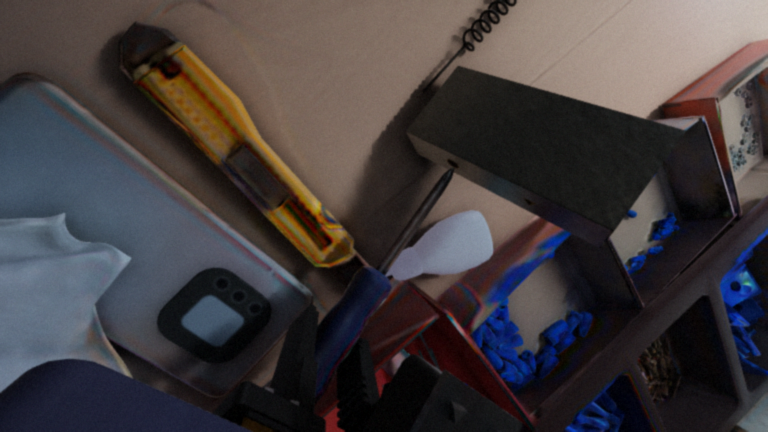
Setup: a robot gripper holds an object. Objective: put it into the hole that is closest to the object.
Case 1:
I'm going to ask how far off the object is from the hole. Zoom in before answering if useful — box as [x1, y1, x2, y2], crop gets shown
[400, 130, 500, 230]
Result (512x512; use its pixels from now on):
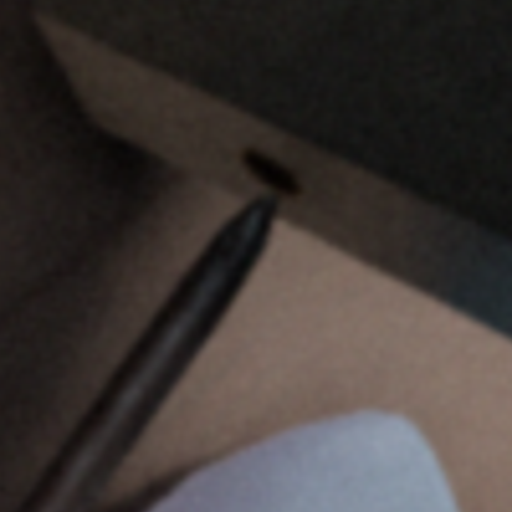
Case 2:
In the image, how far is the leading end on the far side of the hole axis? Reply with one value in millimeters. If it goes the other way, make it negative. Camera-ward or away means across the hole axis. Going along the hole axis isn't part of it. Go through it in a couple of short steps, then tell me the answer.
Leading end at (275, 191), hole at (270, 173)
Gap along the axis ≈ 2.3 mm
Pushed straight in, it lands at (288, 174)
Its miss has a component of 9.2 px closer to the camera
Scale that way ≈ 3.2 px/mm
Offset = 9.2 / 3.2 = 2.9 mm
So: -2.9
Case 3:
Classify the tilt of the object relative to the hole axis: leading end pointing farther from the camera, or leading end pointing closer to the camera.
farther
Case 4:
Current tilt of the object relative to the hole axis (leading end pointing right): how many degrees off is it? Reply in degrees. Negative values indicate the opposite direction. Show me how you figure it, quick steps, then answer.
Leading end at (275, 191)
30 mm back along its center line: (116, 419)
If it were straight, that would be at (100, 417)
The difference has a component of 13.6 px right
At about 9.84 px/mm, that's 13.6 / 9.84 = 1.4 mm
Its rear end leans asin(1.4 / 30) = 3° that way, so its leading end points left
So: -3
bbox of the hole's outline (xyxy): [241, 150, 300, 195]
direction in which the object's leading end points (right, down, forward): [0.58, -0.79, 0.19]
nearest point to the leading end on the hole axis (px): (257, 190)
